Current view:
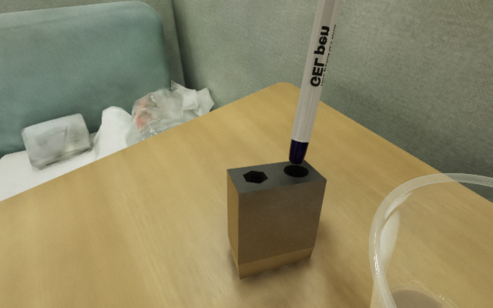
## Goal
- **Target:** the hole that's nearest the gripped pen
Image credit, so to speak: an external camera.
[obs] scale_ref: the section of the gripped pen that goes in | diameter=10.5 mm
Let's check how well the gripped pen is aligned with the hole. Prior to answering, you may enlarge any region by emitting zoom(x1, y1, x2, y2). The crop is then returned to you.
zoom(240, 100, 340, 200)
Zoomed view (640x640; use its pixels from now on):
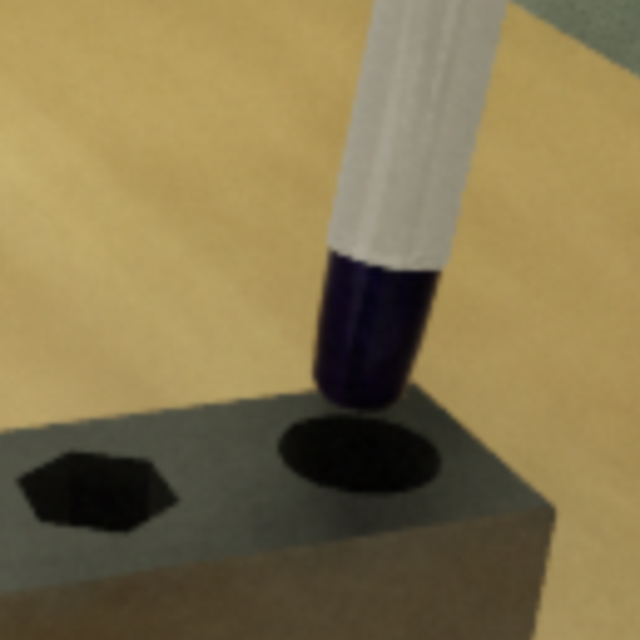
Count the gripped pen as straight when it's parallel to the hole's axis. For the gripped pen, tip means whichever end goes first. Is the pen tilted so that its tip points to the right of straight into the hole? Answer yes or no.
no
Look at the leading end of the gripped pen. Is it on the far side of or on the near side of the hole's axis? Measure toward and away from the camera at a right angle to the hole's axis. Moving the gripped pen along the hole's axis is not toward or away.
far side
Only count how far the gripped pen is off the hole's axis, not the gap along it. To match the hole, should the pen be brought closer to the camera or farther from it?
Closer
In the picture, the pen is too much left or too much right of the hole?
Too much left
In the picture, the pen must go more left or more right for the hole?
More right
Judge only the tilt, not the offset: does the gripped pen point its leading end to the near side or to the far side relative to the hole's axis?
near side
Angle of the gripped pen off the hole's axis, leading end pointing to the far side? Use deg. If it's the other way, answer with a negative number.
-7
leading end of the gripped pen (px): [353, 405]
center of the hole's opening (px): [358, 453]
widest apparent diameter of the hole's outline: 165 px
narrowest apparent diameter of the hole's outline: 77 px
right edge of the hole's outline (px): [441, 463]
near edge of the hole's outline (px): [354, 493]
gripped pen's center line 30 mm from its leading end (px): [426, 74]
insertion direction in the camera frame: [-0.02, 0.90, 0.44]
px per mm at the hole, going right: 11.7
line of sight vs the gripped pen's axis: 70°
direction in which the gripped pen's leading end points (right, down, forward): [-0.14, 0.93, 0.34]
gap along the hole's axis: 2.4 mm
